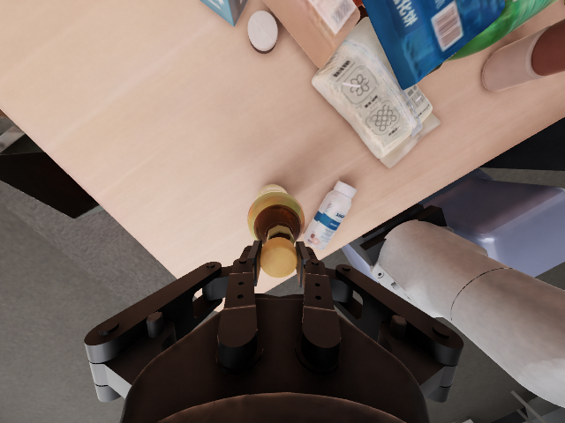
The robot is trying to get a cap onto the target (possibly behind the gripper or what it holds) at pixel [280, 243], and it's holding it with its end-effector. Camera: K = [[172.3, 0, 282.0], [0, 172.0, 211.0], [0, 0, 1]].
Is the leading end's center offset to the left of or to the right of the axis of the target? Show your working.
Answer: Leading end at x=278, y=252, target at x=280, y=243
Gap along the axis ≈ 2.3 mm
Pushed straight on, it lands at x=278, y=251
Its miss has a component of 3.5 px left
Scale that way ≈ 1.11 px/mm
Offset = 3.5 / 1.11 = 3.2 mm
=> Left
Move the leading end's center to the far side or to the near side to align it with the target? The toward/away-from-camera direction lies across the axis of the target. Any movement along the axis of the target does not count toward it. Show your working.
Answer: Leading end at x=278, y=252, target at x=280, y=243
Gap along the axis ≈ 2.3 mm
Pushed straight on, it lands at x=278, y=251
Its miss has a component of 7.1 px to the far side
Scale that way ≈ 0.99 px/mm
Offset = 7.1 / 0.99 = 7.2 mm
=> Near side
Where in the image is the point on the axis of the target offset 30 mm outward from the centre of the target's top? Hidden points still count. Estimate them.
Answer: x=284, y=262
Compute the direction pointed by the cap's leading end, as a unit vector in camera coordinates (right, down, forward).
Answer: [-0.02, -0.30, 0.95]
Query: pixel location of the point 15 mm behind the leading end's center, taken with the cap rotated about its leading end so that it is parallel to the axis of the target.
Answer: x=279, y=262
